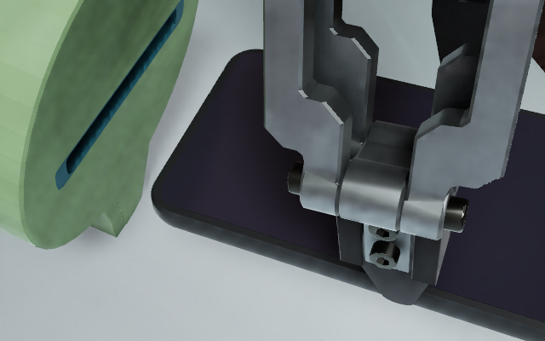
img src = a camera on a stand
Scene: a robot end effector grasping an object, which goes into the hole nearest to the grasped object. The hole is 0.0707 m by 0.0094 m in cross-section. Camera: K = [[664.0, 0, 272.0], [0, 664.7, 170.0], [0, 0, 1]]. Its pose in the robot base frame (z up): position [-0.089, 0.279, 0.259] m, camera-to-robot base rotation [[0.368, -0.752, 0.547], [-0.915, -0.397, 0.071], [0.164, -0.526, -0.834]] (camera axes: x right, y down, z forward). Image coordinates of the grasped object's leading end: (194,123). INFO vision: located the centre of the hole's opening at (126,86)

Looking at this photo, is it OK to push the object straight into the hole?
Not yet. Tilt the object's tail end 8° toward the bottom of the picture and 12° away from the viewer, pivoting on its leading end. Shift the object 2.5 mm toward the top of the picture and 1.6 mm away from the viewer. Then slide it straight in.

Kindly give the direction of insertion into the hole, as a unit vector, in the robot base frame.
[0.00, 1.00, 0.00]

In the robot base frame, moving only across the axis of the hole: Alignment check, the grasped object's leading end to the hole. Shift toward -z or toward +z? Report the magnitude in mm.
0.1 mm +z

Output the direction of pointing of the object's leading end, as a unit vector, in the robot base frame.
[0.01, 0.97, -0.24]

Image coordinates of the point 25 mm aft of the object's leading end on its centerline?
(268,144)

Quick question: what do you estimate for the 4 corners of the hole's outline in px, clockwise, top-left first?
(177,6), (175,26), (68,178), (65,160)

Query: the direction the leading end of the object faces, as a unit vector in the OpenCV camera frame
[-0.92, -0.26, 0.28]

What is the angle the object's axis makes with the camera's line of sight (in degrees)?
66

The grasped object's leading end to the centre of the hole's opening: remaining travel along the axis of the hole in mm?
25.2 mm

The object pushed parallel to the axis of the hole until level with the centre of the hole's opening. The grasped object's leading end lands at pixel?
(122,92)

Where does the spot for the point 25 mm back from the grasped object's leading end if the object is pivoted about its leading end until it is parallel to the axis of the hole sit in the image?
(267,155)
